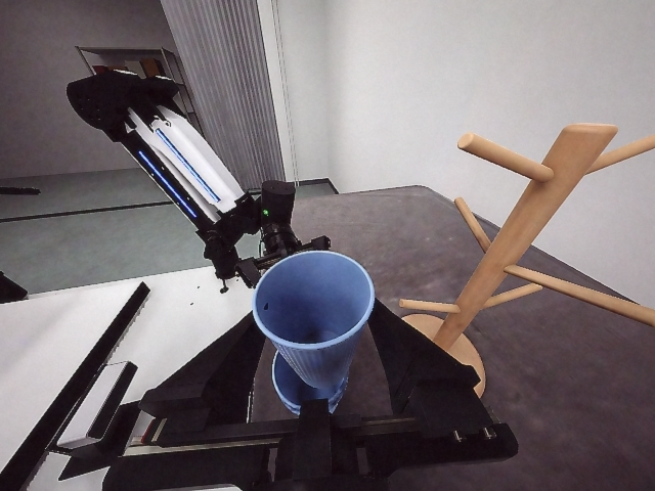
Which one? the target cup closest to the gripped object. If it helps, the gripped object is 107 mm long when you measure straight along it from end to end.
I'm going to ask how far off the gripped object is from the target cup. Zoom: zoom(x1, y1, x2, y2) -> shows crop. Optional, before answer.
zoom(190, 260, 390, 460)
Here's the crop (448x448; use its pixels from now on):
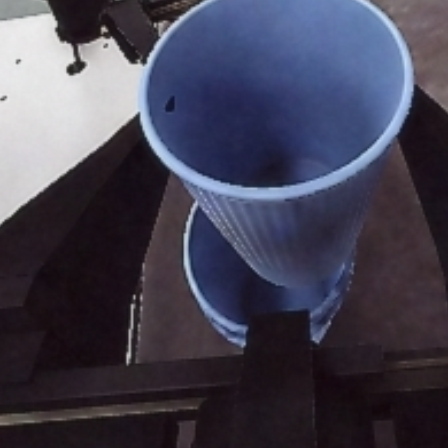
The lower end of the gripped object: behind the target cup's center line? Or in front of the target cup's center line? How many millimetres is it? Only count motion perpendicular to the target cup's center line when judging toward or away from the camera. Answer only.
in front, 4.2 mm
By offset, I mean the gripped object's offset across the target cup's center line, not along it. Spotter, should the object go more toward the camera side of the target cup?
No
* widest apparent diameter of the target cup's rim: 179 px
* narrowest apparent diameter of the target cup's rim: 158 px
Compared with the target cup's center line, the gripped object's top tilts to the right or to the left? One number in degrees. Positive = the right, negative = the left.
-1
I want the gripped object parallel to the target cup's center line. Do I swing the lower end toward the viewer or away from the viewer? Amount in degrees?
0°
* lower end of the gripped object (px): x=297, y=215
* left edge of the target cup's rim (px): x=188, y=244
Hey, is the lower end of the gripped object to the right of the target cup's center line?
yes
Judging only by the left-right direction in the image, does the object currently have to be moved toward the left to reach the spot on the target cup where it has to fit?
Yes
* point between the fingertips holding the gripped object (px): x=282, y=81
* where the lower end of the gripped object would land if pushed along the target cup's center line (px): x=298, y=229
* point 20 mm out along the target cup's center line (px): x=267, y=207
